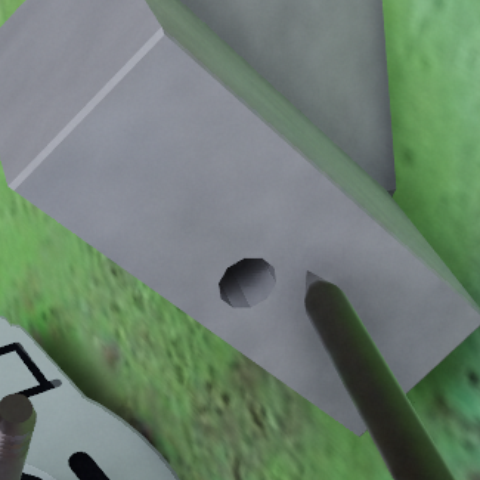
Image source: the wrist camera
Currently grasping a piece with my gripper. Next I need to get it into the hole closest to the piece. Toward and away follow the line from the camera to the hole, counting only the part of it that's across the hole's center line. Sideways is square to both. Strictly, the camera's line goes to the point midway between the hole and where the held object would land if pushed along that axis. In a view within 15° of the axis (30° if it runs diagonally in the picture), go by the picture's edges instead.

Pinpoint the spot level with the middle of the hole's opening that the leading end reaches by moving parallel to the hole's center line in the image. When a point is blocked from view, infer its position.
(296,253)
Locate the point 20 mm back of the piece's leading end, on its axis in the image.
(345,340)
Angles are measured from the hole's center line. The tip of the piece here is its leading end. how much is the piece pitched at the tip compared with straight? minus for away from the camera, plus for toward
-6.6°
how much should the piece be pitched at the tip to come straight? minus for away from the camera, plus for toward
+6.6°
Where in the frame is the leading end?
(306,270)
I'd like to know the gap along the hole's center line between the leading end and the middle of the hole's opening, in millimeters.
5
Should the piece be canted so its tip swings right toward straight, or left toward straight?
Left
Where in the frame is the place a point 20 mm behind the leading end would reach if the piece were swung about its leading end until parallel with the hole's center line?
(356,350)
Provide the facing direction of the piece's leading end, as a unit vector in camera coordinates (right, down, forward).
[-0.24, -0.44, 0.87]
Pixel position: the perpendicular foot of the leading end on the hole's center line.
(256,300)
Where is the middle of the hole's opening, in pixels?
(247,283)
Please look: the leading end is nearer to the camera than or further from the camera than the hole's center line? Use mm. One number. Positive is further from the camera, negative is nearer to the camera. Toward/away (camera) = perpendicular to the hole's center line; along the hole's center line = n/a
0
